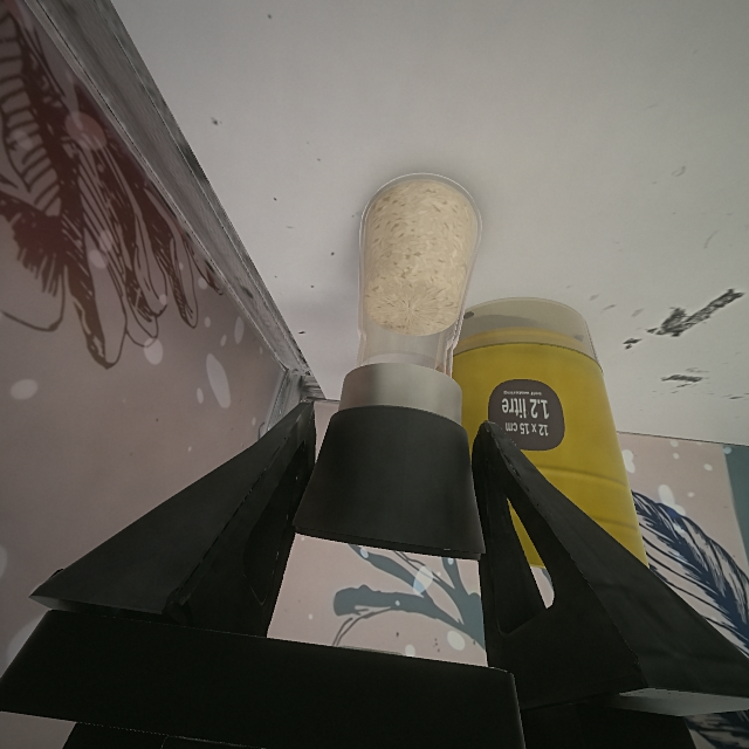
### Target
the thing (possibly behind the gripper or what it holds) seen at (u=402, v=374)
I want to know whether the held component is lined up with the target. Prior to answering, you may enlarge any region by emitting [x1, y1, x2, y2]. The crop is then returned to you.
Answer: [310, 270, 590, 550]
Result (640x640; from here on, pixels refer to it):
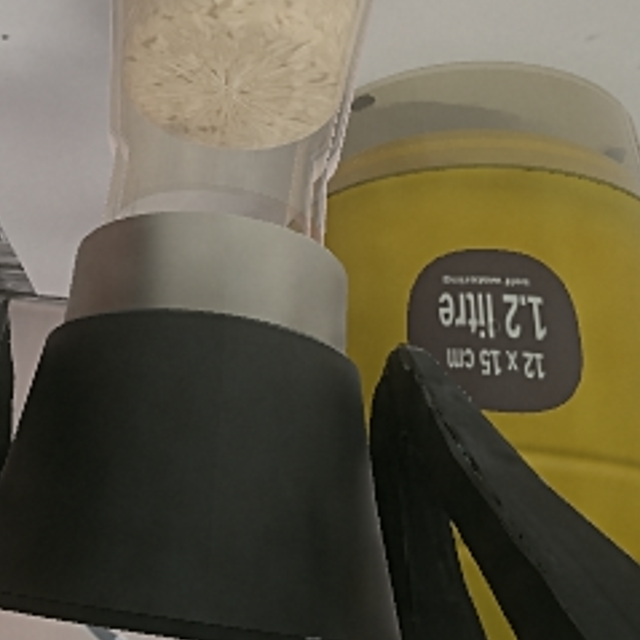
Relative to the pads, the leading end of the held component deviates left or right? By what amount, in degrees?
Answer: 1° right
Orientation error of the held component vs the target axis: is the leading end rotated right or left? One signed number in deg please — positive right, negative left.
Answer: -1
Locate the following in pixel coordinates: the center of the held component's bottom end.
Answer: [209, 273]
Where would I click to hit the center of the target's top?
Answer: [210, 239]
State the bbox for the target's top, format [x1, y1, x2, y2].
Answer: [102, 182, 324, 283]
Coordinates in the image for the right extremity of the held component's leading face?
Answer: [344, 288]
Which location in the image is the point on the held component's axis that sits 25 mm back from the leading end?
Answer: [194, 415]
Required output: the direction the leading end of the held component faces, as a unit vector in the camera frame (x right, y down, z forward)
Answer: [0.13, -0.90, 0.42]
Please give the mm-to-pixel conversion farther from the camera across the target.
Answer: 2.4
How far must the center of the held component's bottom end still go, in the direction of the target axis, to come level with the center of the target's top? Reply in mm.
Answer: 7.5 mm
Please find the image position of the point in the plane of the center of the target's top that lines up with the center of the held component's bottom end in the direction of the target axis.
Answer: [213, 235]
